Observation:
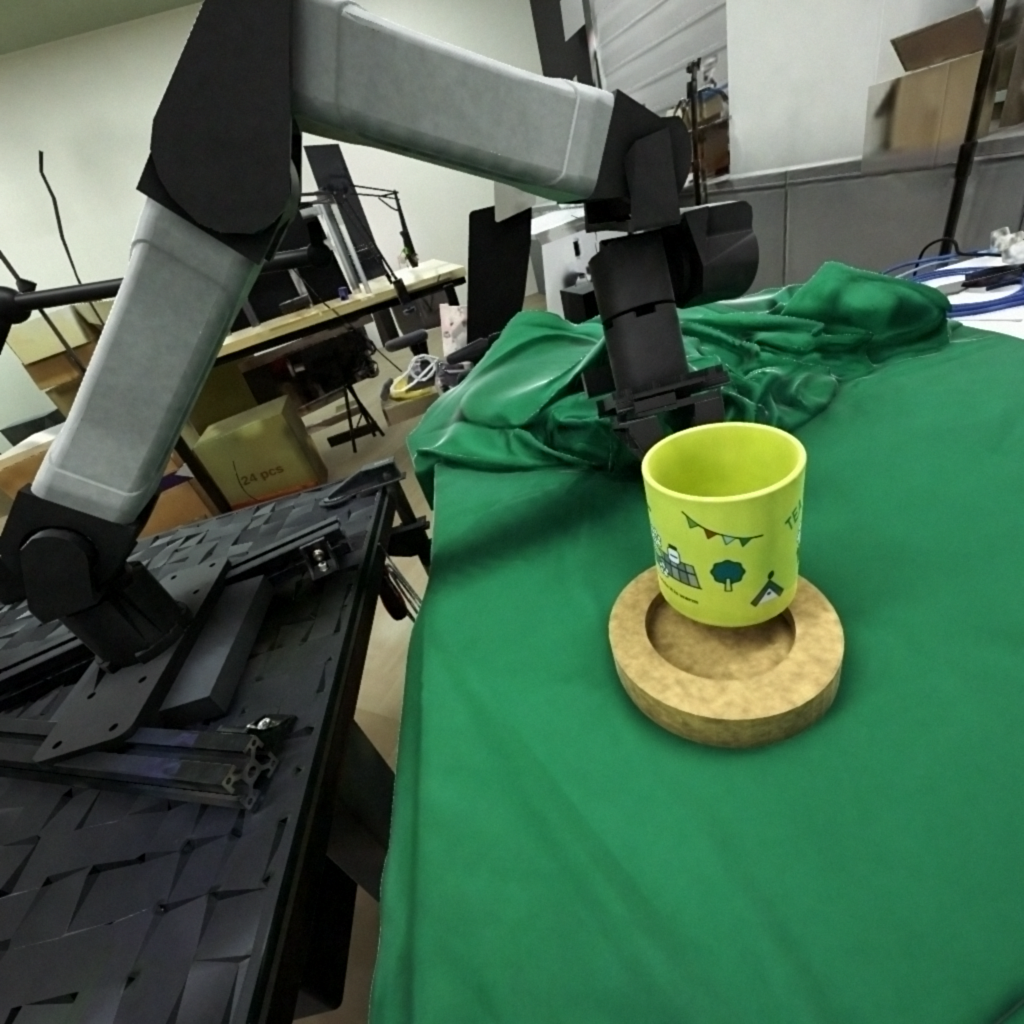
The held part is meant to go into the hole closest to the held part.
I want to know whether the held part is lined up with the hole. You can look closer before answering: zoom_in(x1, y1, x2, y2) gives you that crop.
zoom_in(550, 400, 940, 790)
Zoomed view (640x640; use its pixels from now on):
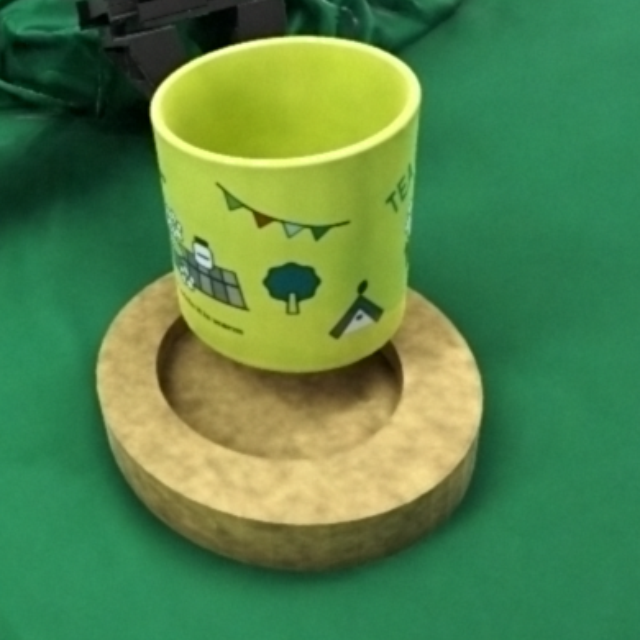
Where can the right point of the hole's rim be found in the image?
[402, 367]
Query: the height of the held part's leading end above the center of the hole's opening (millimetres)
12
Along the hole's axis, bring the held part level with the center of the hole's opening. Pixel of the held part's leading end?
[287, 318]
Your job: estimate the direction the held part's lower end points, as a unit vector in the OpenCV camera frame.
[0.26, 0.81, 0.53]
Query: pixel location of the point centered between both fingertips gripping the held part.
[236, 189]
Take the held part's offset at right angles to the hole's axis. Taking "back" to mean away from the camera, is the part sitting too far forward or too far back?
too far back
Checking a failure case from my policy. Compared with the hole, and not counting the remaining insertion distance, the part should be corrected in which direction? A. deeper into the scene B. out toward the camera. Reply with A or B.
B
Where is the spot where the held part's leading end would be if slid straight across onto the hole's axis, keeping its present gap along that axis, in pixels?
[271, 342]
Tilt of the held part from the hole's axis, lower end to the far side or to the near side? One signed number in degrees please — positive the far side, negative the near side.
-1
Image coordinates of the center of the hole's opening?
[272, 363]
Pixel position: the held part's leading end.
[286, 297]
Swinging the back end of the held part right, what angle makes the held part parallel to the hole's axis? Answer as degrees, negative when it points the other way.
0
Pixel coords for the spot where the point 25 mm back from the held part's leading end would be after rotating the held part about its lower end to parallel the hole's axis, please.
[283, 250]
